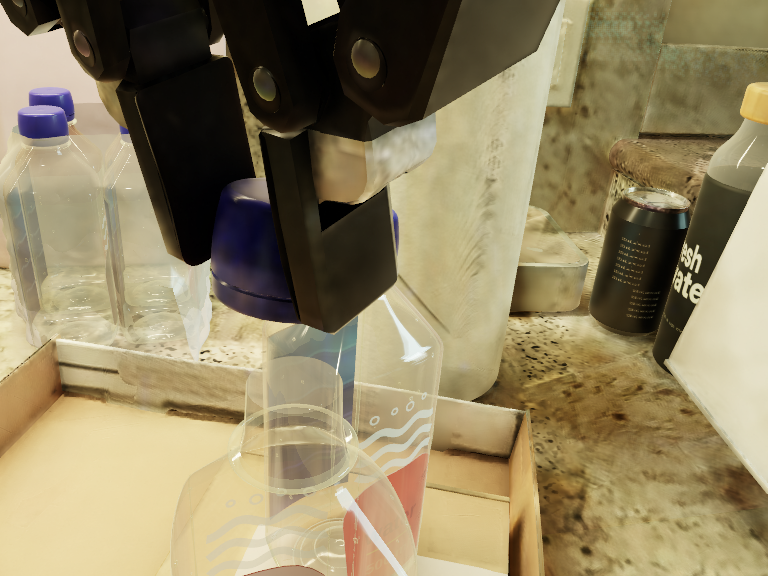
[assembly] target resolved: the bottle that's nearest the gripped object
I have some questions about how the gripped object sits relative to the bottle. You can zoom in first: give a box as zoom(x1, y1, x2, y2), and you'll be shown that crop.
zoom(160, 230, 440, 510)
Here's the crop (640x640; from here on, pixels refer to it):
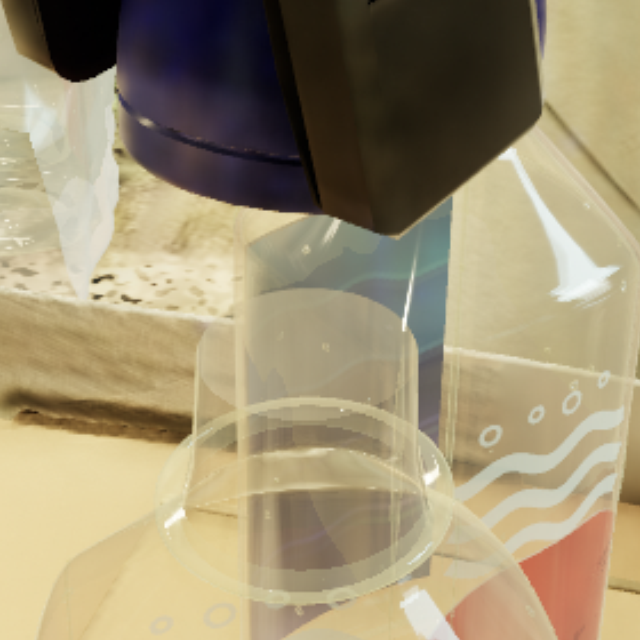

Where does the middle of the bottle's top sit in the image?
x=309, y=350

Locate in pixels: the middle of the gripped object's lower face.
x=288, y=151

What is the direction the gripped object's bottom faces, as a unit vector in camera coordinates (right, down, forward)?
[-0.15, 0.93, 0.32]

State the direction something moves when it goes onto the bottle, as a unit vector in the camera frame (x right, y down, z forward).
[-0.07, 0.89, 0.46]

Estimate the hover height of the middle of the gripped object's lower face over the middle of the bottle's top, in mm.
27.1

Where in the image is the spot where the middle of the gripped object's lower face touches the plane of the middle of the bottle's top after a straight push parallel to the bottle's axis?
x=287, y=393

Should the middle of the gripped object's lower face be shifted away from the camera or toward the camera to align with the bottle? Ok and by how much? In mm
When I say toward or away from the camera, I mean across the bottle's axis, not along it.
7.2 mm away

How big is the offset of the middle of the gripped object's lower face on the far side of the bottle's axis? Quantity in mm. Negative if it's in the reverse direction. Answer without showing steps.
-7.2

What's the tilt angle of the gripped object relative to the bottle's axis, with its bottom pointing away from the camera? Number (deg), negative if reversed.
-7.6

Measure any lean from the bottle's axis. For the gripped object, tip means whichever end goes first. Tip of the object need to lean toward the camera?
No

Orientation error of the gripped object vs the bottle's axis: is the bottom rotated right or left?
left

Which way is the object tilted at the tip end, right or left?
Left
